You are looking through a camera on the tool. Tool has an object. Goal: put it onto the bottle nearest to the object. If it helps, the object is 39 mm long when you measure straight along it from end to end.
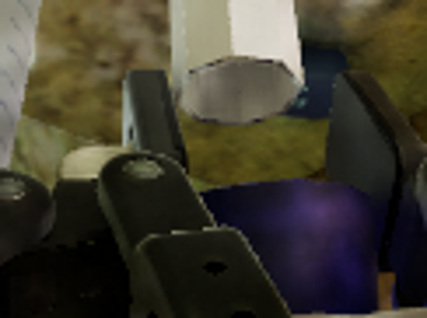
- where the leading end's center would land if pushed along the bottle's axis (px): [258, 97]

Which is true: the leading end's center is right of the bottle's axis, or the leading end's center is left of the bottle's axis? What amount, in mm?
right, 3.5 mm

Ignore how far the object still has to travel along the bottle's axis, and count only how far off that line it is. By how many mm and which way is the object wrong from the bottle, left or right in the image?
3.5 mm right
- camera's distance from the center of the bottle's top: 16.5 cm
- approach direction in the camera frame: [0.03, -0.75, 0.66]

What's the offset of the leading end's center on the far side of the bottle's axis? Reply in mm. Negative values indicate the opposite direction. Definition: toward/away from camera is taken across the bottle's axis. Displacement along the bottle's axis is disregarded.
2.2

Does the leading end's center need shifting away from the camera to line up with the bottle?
no
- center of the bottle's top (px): [238, 92]

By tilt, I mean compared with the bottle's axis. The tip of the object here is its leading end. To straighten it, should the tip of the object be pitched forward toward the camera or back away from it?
The tip should be pitched back away from the camera.

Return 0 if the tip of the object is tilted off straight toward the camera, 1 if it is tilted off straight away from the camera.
0
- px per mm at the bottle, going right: 5.5
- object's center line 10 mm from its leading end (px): [270, 268]
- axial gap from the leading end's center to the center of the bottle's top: 23.2 mm
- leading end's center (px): [268, 211]
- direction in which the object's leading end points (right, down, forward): [0.02, -0.85, 0.52]
